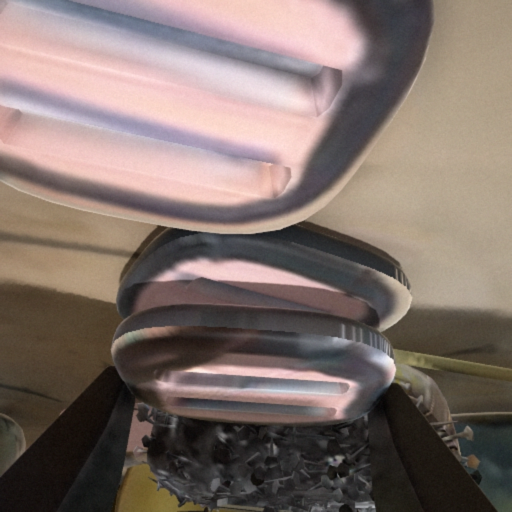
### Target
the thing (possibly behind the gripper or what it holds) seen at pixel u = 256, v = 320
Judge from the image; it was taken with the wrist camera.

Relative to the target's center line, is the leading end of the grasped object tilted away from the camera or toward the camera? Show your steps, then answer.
If it were straight, the grasped object would be seen about 71° from end-on
It's seen about 70° from end-on
Its rear end leans 71 - 70 = 1° toward the camera, so its leading end points away from the camera
Answer: Away
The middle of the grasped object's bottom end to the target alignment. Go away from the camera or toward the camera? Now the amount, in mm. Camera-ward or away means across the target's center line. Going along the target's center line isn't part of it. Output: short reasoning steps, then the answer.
Leading end at (253, 356), target at (256, 320)
Gap along the axis ≈ 4.9 mm
Pushed straight on, it lands at (255, 330)
Its miss has a component of 9.6 px away from the camera
Scale that way ≈ 2.14 px/mm
Offset = 9.6 / 2.14 = 4.5 mm
Answer: Toward, 4.5 mm
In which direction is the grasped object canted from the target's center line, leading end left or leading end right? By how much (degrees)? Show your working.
Leading end at (253, 356)
10 mm back along its center line: (249, 414)
If it were straight, that would be at (250, 415)
The difference has a component of 0.5 px left
At about 6.07 px/mm, that's 0.5 / 6.07 = 0.1 mm
Its rear end leans asin(0.1 / 10) = 1° that way, so its leading end points right
Answer: Right, 1 degree
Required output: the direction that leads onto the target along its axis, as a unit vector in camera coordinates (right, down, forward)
[0.06, -0.88, 0.48]
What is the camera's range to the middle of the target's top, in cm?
9.8 cm
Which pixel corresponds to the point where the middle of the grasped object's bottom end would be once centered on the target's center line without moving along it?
(254, 348)
